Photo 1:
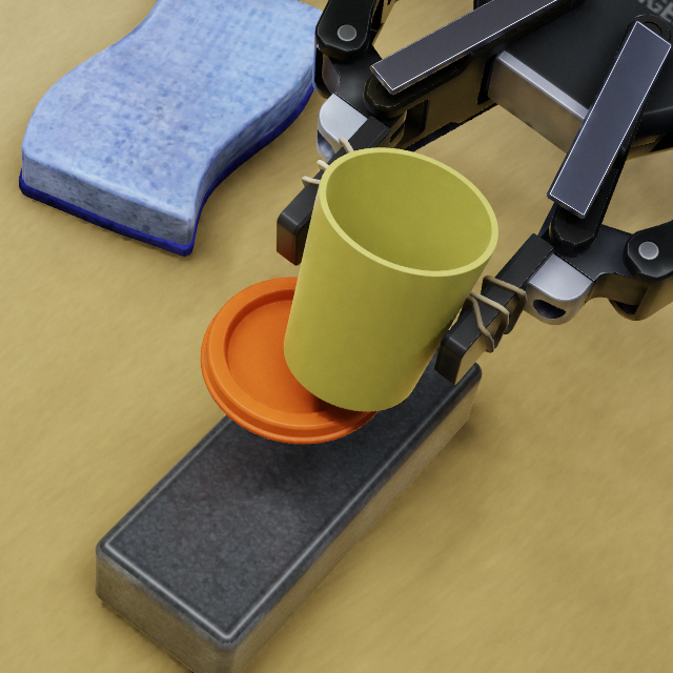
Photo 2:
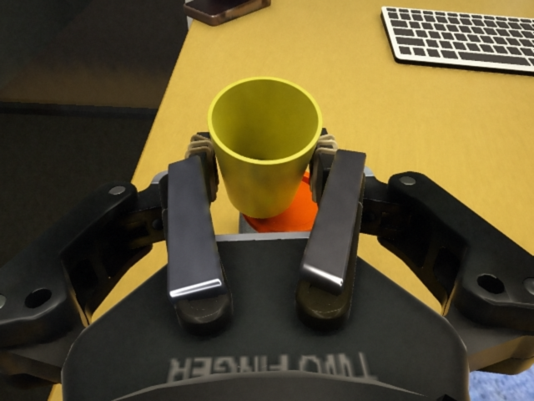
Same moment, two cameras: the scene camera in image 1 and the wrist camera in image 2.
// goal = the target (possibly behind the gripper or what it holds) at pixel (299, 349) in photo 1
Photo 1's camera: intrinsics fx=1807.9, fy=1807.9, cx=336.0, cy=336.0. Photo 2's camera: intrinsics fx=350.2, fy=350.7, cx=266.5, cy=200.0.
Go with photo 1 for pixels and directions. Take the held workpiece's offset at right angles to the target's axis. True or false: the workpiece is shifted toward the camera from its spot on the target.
True
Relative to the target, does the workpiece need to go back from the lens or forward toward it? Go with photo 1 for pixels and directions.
Back from the lens, 5.8 mm.
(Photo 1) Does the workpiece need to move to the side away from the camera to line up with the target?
Yes
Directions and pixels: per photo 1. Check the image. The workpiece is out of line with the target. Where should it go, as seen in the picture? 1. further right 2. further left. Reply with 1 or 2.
2
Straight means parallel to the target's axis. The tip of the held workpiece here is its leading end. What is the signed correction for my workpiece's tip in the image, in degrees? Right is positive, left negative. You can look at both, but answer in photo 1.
7.0°
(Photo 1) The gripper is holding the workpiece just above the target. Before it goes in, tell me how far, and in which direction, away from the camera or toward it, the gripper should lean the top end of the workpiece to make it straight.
11.2 degrees, toward the camera
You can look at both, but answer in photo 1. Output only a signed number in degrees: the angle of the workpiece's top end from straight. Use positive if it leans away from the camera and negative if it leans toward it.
11.2
